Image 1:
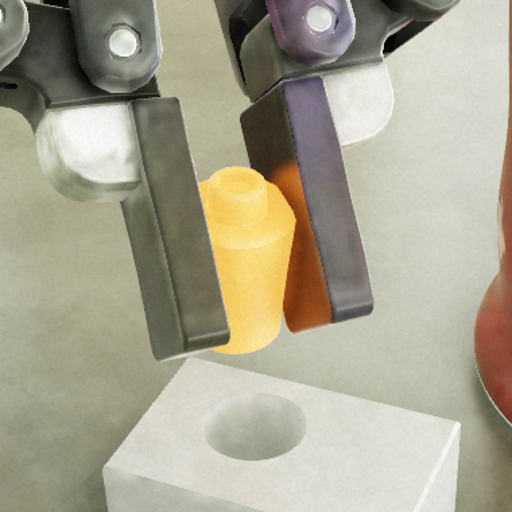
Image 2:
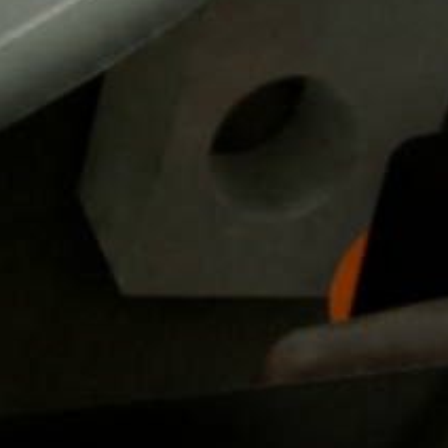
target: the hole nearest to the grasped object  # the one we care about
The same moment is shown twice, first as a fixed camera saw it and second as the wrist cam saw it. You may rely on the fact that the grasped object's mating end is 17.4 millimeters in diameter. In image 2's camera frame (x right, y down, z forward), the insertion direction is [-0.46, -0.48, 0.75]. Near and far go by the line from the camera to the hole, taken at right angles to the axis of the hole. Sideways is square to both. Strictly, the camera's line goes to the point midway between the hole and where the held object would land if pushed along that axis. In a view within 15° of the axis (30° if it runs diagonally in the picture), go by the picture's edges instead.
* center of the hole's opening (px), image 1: [254, 425]
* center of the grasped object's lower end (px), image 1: [233, 321]
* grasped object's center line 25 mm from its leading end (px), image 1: [236, 199]
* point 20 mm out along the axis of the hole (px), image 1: [250, 334]
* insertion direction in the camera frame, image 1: [0.05, 0.81, 0.58]
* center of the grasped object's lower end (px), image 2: [399, 281]
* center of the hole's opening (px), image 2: [287, 151]
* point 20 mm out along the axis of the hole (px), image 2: [365, 245]
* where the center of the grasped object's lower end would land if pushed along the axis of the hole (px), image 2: [303, 166]
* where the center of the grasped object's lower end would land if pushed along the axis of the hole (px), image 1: [240, 432]
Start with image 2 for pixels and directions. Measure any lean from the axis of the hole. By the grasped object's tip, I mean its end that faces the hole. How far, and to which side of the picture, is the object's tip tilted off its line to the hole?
7° to the left
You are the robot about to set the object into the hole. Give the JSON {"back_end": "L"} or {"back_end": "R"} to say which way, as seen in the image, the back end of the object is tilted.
{"back_end": "R"}
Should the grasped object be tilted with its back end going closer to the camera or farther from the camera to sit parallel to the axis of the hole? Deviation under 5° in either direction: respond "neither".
neither
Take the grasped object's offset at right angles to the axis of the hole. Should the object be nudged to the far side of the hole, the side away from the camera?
No
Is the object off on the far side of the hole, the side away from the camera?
Yes
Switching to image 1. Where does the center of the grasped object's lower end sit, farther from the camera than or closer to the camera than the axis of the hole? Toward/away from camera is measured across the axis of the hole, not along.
closer
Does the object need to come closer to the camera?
No.
